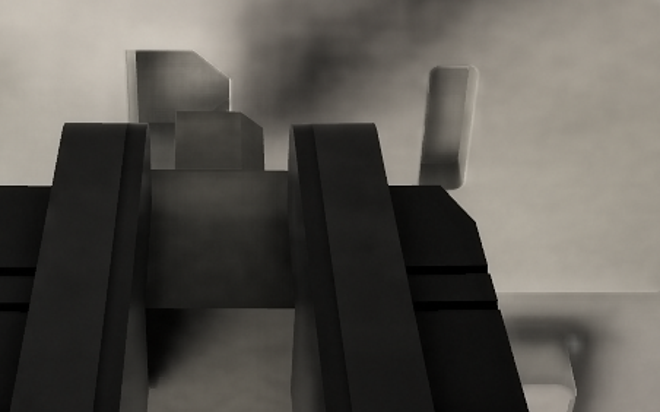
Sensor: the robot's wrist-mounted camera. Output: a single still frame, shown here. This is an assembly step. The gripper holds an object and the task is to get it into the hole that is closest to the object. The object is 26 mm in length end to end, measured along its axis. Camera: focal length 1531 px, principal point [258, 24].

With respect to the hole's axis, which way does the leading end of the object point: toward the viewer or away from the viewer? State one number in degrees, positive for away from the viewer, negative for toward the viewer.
-1

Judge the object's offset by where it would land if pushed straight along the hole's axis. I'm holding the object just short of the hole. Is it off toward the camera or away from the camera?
It's off toward the camera.

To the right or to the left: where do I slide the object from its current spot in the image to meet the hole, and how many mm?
To the left, 3.9 mm

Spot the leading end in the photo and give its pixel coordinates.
[218, 176]

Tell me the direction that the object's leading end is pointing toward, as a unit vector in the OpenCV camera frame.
[-0.02, -0.62, 0.79]

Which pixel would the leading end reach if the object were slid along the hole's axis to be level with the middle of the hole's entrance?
[218, 116]

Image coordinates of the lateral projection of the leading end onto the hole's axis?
[177, 184]

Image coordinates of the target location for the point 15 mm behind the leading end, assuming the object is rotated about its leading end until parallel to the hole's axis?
[217, 293]
